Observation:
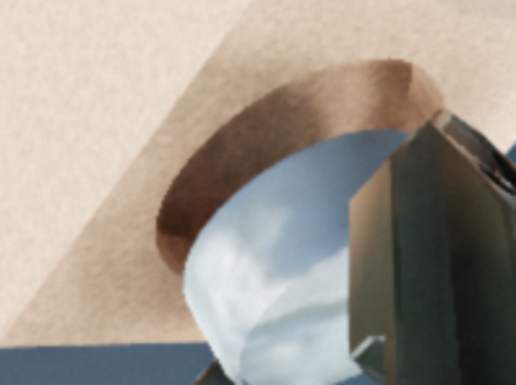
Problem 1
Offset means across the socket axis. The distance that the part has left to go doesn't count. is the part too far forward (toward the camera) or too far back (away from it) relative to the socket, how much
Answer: too far back, 6.1 mm
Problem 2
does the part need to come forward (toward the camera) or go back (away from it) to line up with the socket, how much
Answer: forward, 6.1 mm
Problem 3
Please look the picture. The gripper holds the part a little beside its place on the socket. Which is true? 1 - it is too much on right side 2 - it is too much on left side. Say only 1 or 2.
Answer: 2
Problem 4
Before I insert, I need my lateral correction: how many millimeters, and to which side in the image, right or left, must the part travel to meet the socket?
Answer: 2.4 mm, right
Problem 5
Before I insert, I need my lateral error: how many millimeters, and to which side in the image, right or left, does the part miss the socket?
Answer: 2.4 mm, left
